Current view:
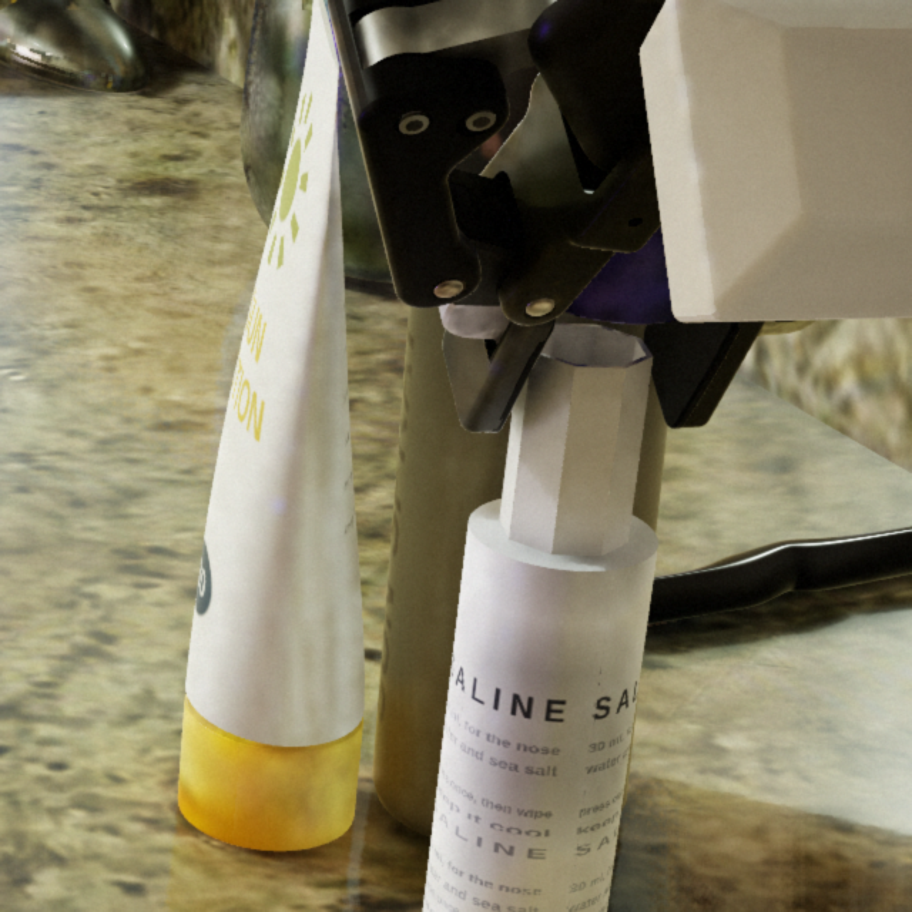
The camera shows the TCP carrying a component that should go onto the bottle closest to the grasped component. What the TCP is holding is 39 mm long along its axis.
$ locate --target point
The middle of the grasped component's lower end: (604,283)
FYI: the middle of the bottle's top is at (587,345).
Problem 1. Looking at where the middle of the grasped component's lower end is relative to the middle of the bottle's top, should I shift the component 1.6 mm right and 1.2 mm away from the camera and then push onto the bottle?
Not yet. That move goes the wrong way. Tilt the component's back end 3° left and 4° away from the camera, pivoting on its bottom. Move the component 1.6 mm left and 1.2 mm away from the camera. Then slide it straight on.

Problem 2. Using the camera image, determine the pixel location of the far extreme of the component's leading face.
(609,247)

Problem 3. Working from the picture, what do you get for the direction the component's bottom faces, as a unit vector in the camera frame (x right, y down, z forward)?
[-0.15, 0.89, 0.43]

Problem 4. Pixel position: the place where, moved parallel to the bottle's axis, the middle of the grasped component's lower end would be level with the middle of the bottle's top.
(596,348)

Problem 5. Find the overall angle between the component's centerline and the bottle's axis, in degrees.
5°

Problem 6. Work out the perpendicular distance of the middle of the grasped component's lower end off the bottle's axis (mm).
2.1 mm
